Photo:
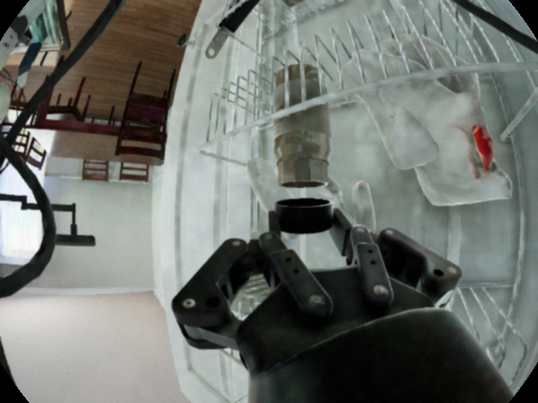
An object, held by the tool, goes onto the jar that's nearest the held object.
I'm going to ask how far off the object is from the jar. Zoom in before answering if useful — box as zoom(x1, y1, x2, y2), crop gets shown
zoom(250, 130, 350, 230)
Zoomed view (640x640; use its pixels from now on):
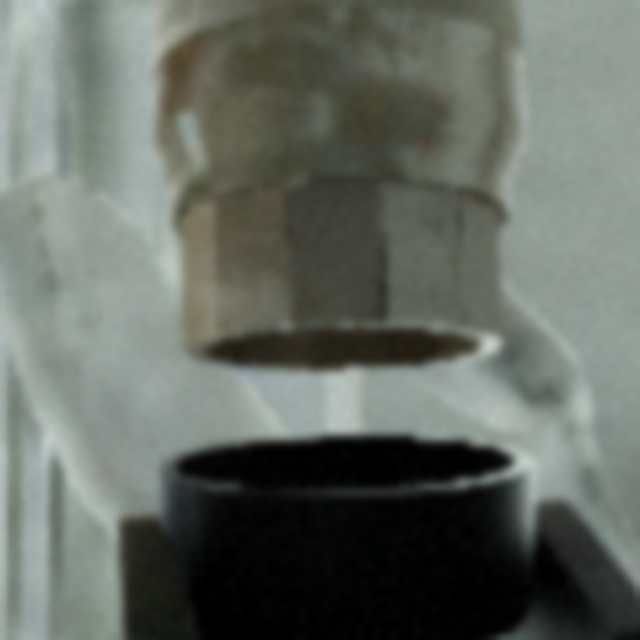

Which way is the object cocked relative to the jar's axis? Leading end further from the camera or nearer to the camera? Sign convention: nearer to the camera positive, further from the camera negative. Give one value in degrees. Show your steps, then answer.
If it were straight, the object would be seen about 86° from end-on
It's seen about 99° from end-on
Its back end leans 99 - 86 = 13° further from the camera, so its leading end points nearer to the camera
Final answer: 13

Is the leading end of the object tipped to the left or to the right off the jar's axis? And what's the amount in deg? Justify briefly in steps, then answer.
Leading end at [345, 460]
10 mm back along its center line: [347, 543]
If it were straight, that would be at [346, 545]
The difference has a component of 0.7 px to the right
At about 8.42 px/mm, that's 0.7 / 8.42 = 0.1 mm
Its back end leans asin(0.1 / 10) = 1° that way, so its leading end points to the left
Final answer: 1° left

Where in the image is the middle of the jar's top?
[343, 351]

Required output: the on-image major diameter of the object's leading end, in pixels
378

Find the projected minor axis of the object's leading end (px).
59

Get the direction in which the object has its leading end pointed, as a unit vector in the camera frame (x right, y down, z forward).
[-0.04, -0.99, -0.15]

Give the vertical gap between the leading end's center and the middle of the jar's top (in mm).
13.4

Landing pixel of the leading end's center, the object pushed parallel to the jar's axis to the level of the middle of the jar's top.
[344, 348]
